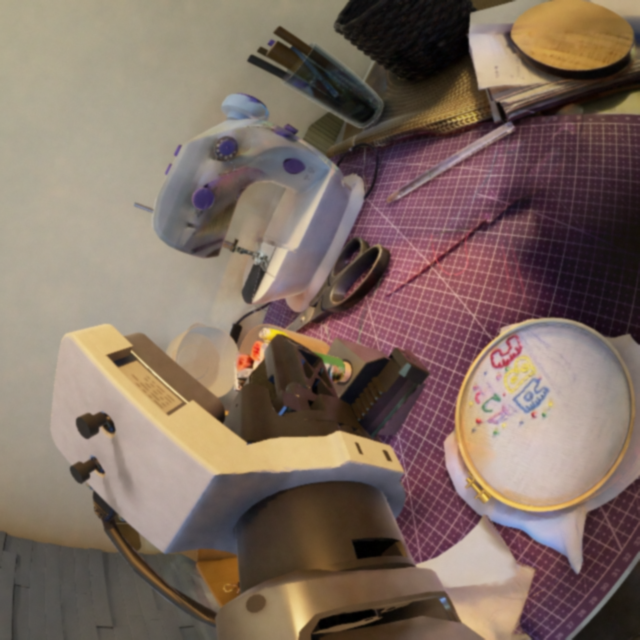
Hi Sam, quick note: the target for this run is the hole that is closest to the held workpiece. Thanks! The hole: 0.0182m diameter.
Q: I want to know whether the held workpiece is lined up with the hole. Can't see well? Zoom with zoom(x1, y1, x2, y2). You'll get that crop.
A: zoom(280, 330, 380, 430)
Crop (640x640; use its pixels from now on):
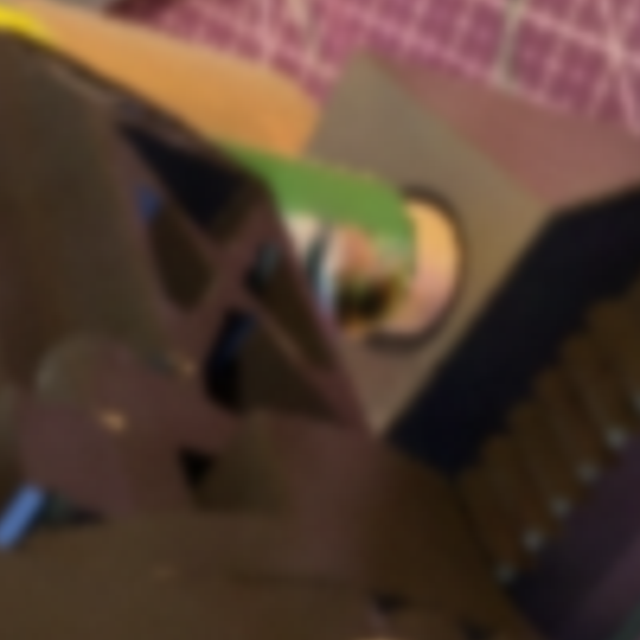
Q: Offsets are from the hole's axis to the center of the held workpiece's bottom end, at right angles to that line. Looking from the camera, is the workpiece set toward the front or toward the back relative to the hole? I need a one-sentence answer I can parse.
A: It is set toward the front.
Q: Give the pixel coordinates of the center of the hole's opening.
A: (403, 271)
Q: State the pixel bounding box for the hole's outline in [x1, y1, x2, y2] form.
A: [345, 185, 465, 357]
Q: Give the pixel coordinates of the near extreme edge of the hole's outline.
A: (462, 284)
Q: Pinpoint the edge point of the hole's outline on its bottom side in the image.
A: (384, 356)
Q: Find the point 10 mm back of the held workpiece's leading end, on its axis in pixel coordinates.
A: (339, 254)
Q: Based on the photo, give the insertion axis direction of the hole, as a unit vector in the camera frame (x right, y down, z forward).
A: [0.77, 0.26, 0.58]
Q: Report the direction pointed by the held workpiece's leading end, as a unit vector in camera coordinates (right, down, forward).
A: [0.78, 0.25, 0.57]
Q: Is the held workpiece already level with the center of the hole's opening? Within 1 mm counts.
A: Yes
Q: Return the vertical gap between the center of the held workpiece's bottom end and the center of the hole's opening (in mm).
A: 0 mm
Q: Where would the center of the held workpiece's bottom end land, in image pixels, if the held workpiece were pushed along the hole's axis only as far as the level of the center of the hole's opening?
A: (415, 270)
